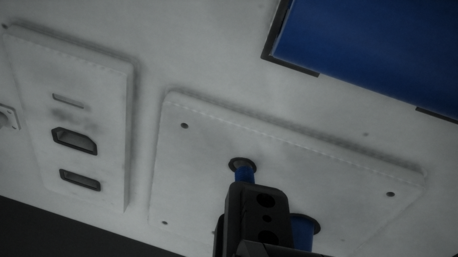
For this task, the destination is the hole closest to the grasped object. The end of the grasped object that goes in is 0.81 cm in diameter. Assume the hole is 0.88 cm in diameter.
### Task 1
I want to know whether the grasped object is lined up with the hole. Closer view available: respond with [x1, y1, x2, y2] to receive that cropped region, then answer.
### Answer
[200, 110, 300, 210]
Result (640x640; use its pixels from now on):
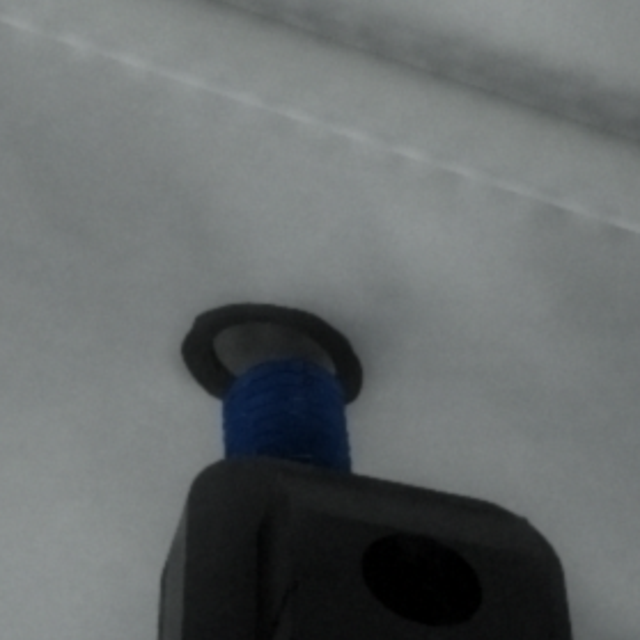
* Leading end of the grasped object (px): (282, 399)
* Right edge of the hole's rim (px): (335, 380)
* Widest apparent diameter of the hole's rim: 128 px
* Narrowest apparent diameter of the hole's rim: 77 px
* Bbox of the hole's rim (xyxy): [210, 322, 335, 403]
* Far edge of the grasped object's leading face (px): (273, 444)
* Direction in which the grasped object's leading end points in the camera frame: [-0.03, -0.59, 0.81]
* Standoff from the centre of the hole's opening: 5 mm
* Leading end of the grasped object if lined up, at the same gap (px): (257, 417)
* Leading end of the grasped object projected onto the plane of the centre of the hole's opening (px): (296, 345)

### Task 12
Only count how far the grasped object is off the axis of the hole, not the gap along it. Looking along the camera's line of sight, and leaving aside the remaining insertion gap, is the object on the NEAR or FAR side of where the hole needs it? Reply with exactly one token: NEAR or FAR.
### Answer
NEAR

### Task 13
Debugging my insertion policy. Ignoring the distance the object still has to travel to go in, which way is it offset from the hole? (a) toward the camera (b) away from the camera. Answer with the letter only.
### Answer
a

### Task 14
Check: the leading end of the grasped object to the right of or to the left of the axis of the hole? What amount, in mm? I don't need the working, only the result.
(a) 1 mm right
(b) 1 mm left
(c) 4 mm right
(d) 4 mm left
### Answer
a

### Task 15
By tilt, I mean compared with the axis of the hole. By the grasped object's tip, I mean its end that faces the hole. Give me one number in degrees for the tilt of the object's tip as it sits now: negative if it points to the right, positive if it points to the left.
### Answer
+13.5°

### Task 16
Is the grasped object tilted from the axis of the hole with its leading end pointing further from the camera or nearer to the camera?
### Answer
Further

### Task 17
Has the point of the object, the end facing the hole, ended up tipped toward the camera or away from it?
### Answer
Away from it
